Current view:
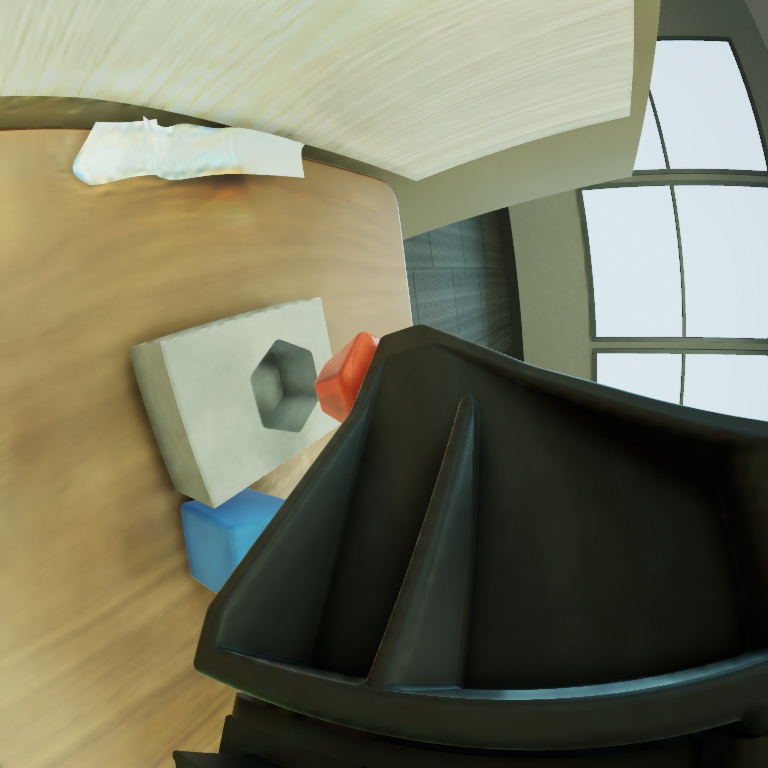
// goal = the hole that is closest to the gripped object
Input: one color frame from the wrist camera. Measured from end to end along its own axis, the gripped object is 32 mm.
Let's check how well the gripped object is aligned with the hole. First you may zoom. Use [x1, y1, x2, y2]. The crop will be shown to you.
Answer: [180, 240, 410, 470]
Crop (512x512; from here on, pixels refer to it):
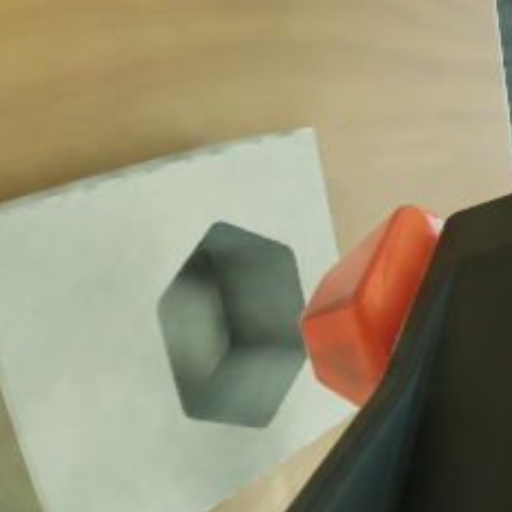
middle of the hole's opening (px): x=241, y=327
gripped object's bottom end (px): x=338, y=333
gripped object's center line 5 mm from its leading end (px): x=369, y=330
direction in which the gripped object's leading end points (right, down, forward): [-0.84, 0.07, 0.53]
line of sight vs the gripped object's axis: 50°
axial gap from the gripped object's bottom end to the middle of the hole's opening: 20 mm
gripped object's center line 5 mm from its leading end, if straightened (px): x=369, y=334
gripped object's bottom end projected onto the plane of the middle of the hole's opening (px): x=228, y=329
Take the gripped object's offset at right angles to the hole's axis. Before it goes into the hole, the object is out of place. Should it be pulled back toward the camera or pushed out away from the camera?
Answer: Pushed out
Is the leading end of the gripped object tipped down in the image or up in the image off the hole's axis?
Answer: down
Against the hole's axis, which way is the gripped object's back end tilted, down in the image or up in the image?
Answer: up
